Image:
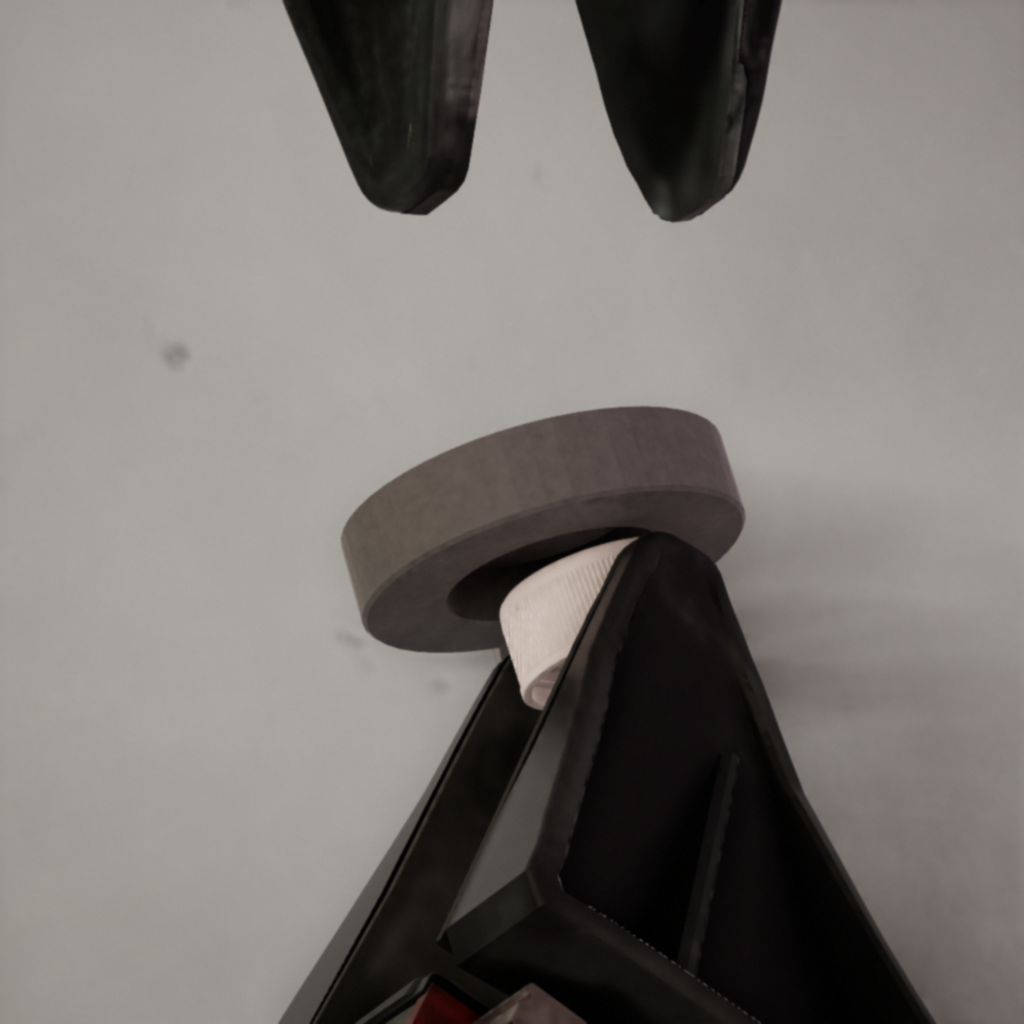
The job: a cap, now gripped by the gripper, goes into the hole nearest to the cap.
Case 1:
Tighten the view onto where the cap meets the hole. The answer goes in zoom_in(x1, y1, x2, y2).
zoom_in(310, 330, 750, 770)
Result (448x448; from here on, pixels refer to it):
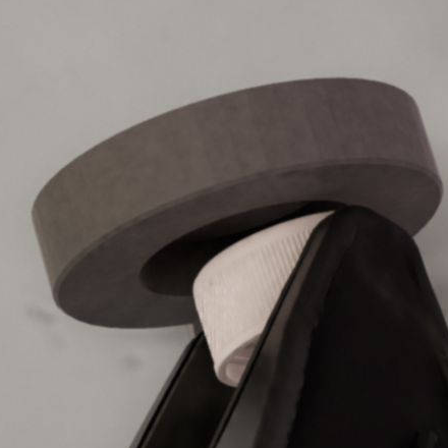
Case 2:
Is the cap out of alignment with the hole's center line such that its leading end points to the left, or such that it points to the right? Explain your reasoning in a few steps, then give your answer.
Leading end at [288, 252]
10 mm back along its center line: [311, 316]
If it were straight, that would be at [308, 317]
The difference has a component of 3.0 px to the right
At about 7.19 px/mm, that's 3.0 / 7.19 = 0.4 mm
Its tail end leans asin(0.4 / 10) = 2° that way, so its leading end points to the left
=> left
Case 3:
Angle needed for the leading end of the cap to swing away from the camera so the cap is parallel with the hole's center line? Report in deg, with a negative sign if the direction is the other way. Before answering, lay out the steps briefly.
Leading end at [288, 252]
10 mm back along its center line: [311, 316]
If it were straight, that would be at [308, 317]
The difference has a component of 0.1 px nearer to the camera
At about 2.13 px/mm, that's 0.1 / 2.13 = 0.0 mm
Its tail end leans asin(0.0 / 10) = 0° that way
=> 0
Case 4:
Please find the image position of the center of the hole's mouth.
[250, 249]
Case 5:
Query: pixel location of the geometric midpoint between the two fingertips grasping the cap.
[350, 326]
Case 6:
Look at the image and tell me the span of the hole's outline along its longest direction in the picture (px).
229
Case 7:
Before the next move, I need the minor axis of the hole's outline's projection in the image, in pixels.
73
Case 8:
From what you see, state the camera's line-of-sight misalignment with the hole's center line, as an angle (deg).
72
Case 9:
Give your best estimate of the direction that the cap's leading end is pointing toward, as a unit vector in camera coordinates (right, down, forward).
[-0.30, -0.89, 0.34]
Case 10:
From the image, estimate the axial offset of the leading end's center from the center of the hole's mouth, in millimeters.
1.9
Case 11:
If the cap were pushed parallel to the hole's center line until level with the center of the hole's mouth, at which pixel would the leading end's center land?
[285, 240]
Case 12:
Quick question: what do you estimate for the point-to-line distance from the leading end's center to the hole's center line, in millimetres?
5.1
